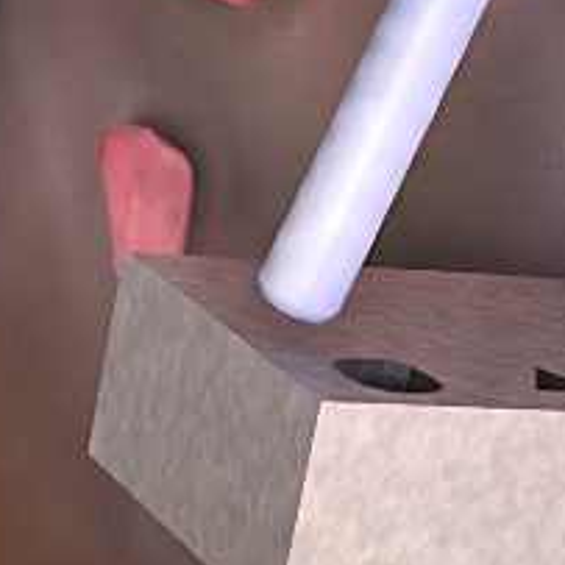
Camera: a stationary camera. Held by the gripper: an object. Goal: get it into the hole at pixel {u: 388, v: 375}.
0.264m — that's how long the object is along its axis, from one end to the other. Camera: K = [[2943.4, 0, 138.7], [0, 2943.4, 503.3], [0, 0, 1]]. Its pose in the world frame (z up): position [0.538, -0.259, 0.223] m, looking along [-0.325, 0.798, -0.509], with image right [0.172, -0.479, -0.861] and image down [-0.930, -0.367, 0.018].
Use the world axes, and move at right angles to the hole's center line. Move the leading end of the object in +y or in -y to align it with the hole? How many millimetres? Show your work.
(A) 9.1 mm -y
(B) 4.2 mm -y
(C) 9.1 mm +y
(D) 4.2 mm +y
Move right ≈ 9.1 mm, along [0.00, -0.59, -0.81]
Move away from the camera ≈ -4.6 mm, along [0.00, 0.81, -0.59]
y: 9.1 × -0.59 + -4.6 × 0.81 = -9.1 mm
So: A

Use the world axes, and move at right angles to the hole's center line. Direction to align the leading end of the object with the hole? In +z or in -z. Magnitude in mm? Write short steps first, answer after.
Move right ≈ 9.1 mm, along [0.00, -0.59, -0.81]
Move away from the camera ≈ -4.6 mm, along [0.00, 0.81, -0.59]
z: 9.1 × -0.81 + -4.6 × -0.59 = -4.7 mm
So: -z, 4.7 mm

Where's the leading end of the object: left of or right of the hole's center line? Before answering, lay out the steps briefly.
Leading end at (292, 307), hole at (388, 375)
Gap along the axis ≈ 3.0 mm
Pushed straight in, it lands at (285, 340)
Its miss has a component of 107.3 px left
Scale that way ≈ 11.77 px/mm
Offset = 107.3 / 11.77 = 9.1 mm
So: left

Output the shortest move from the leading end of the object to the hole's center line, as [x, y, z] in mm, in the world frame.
[0.0, -9.0, -4.7]

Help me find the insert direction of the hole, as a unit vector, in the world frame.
[-1.00, 0.00, 0.00]

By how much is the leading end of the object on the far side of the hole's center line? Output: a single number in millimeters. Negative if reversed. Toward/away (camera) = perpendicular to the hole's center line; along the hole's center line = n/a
4.6

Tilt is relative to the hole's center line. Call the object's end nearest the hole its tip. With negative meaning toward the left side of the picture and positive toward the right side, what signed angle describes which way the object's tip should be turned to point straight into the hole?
+14°

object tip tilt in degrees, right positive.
-14

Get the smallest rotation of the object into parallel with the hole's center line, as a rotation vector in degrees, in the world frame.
[0, -11, 9]
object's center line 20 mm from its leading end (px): (392, 97)
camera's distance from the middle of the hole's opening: 24.9 cm
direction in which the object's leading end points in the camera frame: [-0.40, 0.85, 0.34]
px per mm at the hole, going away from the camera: 3.2
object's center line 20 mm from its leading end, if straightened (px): (338, 79)
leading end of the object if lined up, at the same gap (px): (395, 342)
